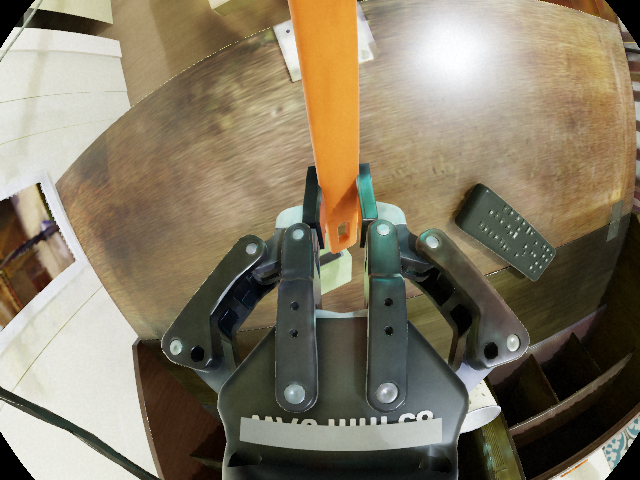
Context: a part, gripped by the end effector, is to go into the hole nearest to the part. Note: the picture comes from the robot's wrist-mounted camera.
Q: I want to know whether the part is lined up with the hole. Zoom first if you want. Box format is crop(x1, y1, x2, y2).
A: crop(260, 180, 410, 330)
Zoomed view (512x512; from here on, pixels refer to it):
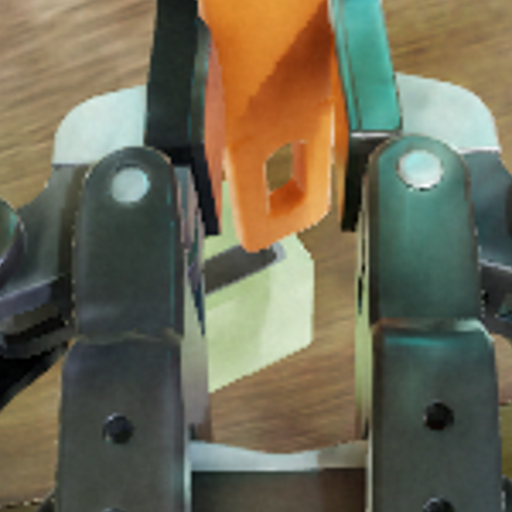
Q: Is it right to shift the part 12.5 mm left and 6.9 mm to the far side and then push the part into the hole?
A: No. Tilt the part's rear end 9 degrees to the far side, pivoting on its leading end. Then make that move, and guide it straight in.
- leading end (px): x=283, y=227
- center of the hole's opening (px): x=231, y=265
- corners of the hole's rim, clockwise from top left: x=182, y=272, x=264, y=234, x=279, y=259, x=197, y=298
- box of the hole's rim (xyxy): [182, 234, 279, 298]
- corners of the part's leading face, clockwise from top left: x=239, y=234, x=313, y=197, x=327, y=219, x=251, y=257
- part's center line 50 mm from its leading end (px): x=274, y=105
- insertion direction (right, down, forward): [0.09, 0.55, 0.83]
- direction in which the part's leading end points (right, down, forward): [0.11, 0.42, 0.90]
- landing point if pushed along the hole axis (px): x=285, y=286
